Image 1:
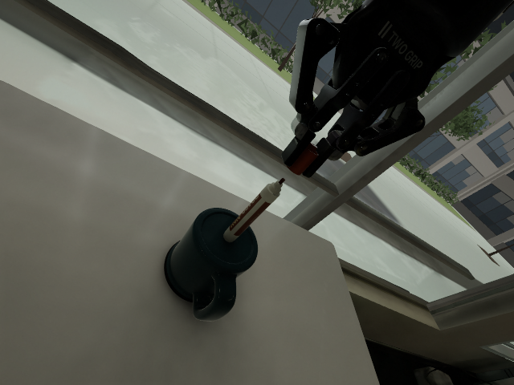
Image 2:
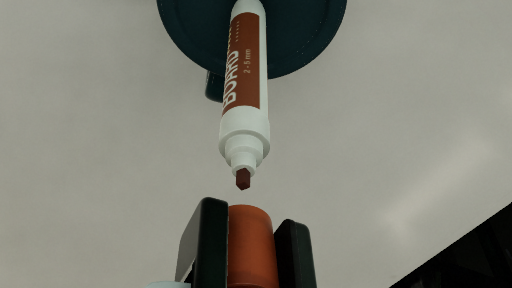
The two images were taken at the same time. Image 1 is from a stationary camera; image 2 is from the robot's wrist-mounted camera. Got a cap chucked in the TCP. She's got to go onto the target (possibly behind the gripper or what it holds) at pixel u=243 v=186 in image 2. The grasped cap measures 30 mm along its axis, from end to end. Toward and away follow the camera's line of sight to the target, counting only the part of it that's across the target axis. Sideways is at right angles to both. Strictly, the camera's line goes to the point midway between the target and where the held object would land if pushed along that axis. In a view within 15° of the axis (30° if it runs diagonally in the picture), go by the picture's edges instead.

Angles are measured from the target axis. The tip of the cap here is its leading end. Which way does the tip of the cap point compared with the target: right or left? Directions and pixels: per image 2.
Left
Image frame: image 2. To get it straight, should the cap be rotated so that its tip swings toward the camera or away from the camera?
Toward the camera
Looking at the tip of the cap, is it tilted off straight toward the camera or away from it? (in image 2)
Away
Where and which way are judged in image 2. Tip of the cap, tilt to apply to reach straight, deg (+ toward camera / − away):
5°
